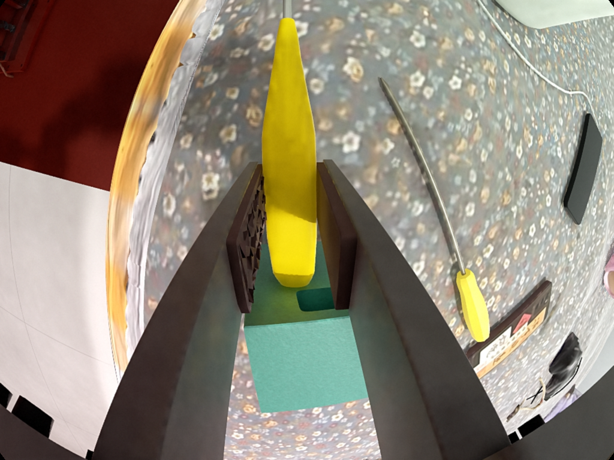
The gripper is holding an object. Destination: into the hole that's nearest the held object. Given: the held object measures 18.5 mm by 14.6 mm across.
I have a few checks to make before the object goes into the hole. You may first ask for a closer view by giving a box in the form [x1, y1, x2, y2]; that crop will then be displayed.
[200, 140, 460, 400]
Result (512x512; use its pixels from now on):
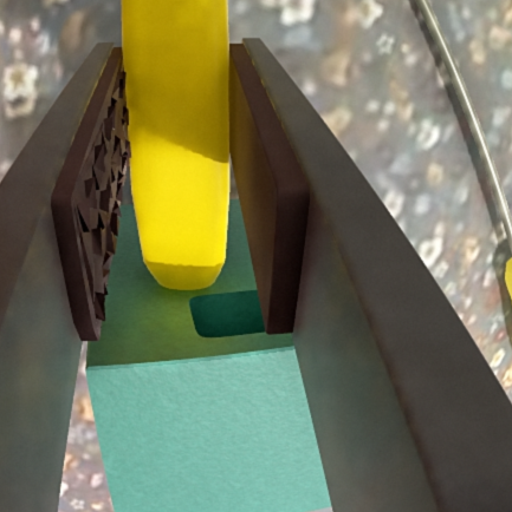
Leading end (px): [186, 275]
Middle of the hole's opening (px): [243, 311]
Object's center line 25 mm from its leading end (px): [182, 172]
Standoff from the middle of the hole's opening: 0.002 m
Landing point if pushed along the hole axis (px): [186, 282]
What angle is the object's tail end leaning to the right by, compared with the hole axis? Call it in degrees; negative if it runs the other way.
0.5
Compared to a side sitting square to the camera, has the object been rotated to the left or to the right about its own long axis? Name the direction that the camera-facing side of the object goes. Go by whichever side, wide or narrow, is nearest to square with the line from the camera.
Left
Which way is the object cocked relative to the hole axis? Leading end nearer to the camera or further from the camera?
Further
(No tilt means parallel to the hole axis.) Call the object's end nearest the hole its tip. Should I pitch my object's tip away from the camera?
No.
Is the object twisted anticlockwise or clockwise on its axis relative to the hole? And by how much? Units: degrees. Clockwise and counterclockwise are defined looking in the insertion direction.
11.0 degrees clockwise
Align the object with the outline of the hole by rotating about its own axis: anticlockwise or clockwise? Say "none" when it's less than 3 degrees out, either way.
Anticlockwise
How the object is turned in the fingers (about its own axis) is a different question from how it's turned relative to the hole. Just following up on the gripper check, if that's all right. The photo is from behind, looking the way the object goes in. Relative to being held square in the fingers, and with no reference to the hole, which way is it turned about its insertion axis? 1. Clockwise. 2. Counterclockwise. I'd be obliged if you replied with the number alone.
1
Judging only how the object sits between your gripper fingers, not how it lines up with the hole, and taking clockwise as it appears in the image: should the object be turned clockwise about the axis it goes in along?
No
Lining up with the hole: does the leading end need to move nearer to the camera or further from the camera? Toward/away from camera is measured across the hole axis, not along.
Nearer
